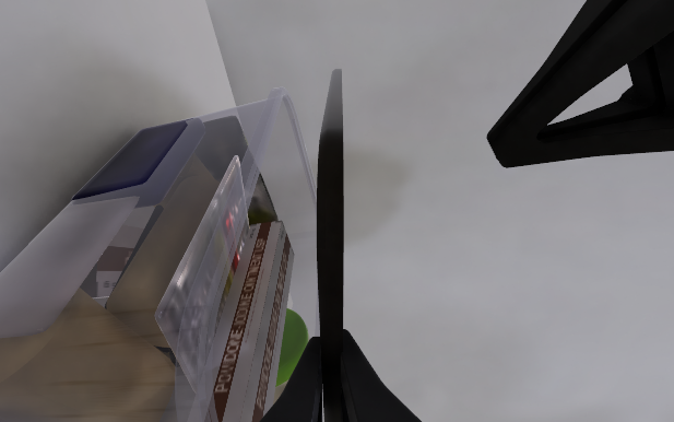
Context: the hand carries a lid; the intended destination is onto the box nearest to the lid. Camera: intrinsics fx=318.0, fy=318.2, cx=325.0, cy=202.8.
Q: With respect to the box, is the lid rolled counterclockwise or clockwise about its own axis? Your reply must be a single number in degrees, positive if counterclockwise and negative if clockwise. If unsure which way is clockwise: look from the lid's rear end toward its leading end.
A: -11
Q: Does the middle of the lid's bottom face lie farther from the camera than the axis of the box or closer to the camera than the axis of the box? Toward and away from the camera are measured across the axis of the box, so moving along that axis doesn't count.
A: Farther
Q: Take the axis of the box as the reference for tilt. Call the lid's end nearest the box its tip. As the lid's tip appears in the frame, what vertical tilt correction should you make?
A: Tip tilted down
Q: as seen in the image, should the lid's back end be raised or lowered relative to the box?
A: it should be raised.
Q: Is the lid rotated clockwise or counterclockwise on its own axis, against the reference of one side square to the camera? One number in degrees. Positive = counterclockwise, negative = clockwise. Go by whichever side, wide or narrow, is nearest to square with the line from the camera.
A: 31
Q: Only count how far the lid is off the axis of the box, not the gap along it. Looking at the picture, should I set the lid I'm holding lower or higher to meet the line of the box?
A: lower
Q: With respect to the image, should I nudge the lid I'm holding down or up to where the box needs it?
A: down
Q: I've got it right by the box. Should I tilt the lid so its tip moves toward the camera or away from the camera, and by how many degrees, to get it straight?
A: Tip away from the camera, 5°
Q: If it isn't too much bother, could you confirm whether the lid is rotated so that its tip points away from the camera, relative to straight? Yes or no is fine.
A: No
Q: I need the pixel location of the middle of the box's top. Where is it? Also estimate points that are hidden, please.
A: [300, 258]
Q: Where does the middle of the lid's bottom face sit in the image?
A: [330, 214]
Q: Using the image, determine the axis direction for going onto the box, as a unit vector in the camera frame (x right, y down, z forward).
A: [-0.98, 0.14, 0.13]
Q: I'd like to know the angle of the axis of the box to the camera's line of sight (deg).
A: 77°
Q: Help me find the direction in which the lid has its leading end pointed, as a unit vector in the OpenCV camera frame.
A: [-1.00, 0.00, 0.05]
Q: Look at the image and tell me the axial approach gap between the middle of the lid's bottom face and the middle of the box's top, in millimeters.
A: 16.3 mm
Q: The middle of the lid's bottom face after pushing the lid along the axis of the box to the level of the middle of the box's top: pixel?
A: [301, 218]
